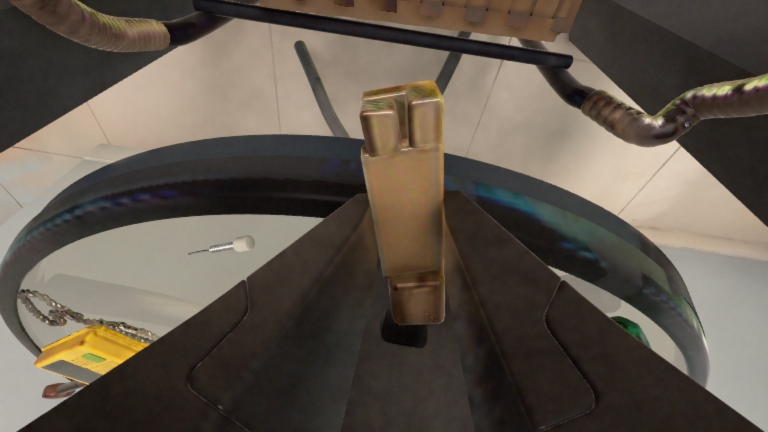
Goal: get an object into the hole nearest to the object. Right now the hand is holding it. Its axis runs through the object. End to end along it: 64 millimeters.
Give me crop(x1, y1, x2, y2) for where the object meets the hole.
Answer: crop(270, 62, 640, 432)
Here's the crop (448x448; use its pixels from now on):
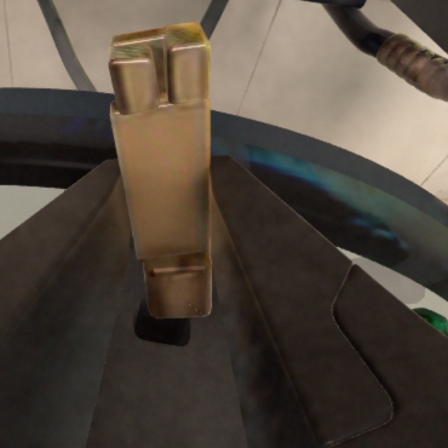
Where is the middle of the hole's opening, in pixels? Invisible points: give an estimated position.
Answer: (162, 320)
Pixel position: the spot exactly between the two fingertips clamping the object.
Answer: (175, 170)
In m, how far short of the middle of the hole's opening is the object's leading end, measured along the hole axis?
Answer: 0.0307 m
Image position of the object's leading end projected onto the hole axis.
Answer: (177, 265)
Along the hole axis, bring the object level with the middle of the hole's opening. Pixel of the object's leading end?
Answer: (162, 353)
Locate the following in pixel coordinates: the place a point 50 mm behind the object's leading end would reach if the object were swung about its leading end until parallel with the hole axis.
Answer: (231, 137)
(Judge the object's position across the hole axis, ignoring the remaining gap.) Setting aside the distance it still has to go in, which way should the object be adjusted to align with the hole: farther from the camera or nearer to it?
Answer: Farther
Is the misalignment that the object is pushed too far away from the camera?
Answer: No
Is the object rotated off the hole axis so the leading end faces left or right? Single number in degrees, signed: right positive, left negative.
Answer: 13
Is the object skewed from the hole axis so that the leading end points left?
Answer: No
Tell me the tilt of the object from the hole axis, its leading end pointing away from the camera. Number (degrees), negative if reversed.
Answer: -1
